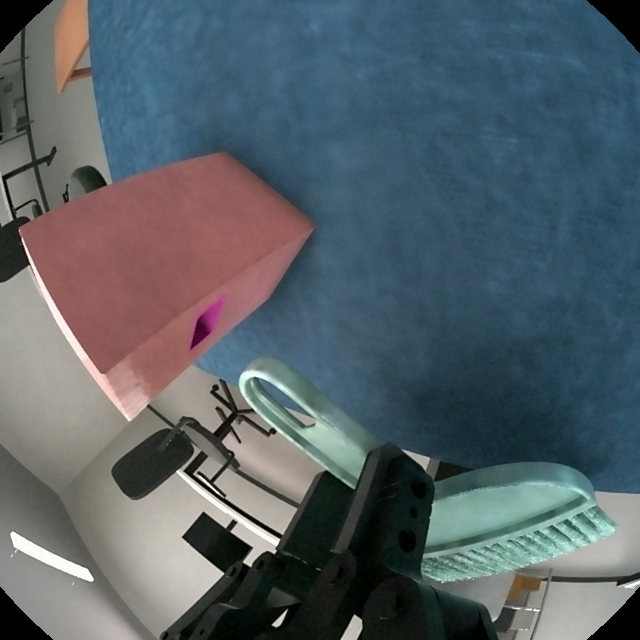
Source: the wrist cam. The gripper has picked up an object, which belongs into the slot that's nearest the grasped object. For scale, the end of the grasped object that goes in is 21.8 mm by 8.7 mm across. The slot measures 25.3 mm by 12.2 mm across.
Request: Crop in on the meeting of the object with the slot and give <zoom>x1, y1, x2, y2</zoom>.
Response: <zoom>70, 210, 380, 520</zoom>
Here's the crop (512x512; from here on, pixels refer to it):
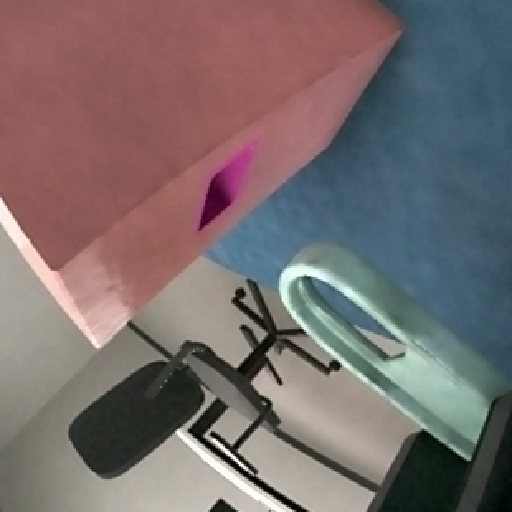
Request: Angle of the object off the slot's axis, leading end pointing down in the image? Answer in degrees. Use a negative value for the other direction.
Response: 1
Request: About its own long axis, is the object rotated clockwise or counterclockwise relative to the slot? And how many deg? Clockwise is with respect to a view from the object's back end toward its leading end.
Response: clockwise, 12°
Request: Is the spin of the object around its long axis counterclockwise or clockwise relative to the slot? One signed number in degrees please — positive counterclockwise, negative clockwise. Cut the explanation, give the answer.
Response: -12
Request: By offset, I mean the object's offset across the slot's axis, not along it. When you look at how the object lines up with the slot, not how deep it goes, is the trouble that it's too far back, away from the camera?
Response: No
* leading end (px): [292, 260]
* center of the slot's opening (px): [223, 191]
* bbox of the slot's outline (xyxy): [197, 144, 255, 232]
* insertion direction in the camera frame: [-0.73, -0.68, -0.02]
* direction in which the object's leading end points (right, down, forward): [-0.75, -0.66, -0.02]
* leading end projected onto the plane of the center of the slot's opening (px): [217, 186]
